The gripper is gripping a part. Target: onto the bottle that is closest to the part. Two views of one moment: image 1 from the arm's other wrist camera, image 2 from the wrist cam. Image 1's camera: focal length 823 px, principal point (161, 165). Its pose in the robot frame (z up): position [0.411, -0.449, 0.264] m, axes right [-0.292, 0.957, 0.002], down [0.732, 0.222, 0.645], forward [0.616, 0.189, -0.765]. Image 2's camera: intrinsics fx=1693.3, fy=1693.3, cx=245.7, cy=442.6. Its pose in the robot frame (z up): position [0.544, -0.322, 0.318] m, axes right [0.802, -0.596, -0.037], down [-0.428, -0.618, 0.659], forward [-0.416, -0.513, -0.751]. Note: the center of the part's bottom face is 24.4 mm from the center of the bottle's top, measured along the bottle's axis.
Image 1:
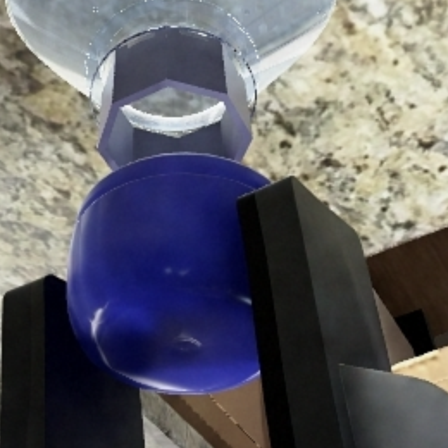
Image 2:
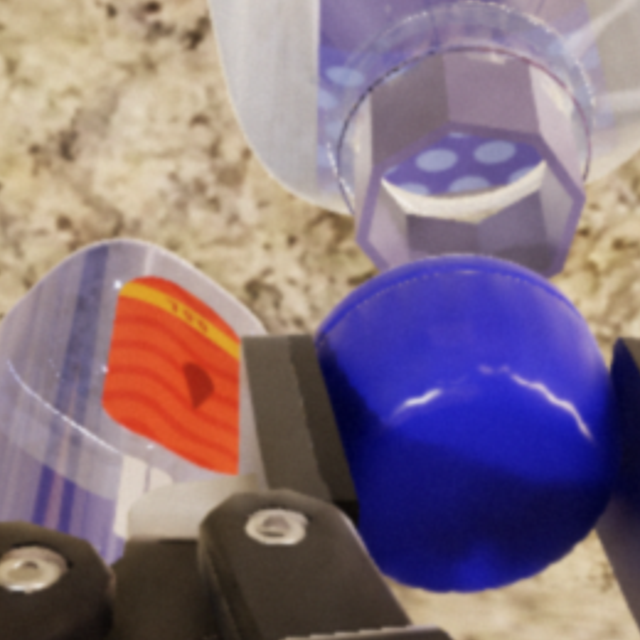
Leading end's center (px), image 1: (185, 223)
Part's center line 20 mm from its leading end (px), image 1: (184, 344)
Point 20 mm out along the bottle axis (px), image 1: (175, 226)
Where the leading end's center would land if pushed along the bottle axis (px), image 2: (433, 242)
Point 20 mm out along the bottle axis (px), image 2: (480, 326)
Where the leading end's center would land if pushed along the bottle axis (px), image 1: (182, 121)
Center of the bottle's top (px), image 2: (469, 220)
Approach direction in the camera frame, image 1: [0.00, -0.64, 0.76]
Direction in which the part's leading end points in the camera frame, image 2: [-0.05, -0.61, 0.79]

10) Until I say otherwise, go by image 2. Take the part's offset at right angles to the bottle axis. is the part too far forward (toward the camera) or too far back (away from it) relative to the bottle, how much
too far back, 2.4 mm

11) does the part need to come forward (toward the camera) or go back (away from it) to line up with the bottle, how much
forward, 2.4 mm

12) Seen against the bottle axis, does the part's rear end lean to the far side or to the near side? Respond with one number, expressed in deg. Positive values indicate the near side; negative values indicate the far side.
3
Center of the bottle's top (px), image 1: (174, 143)
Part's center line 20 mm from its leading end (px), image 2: (473, 494)
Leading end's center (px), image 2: (444, 374)

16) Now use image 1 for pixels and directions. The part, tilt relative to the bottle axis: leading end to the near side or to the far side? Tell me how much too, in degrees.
Near side, 6°

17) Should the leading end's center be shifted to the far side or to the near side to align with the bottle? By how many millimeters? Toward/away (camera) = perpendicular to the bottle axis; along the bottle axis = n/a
Far side, 4.8 mm
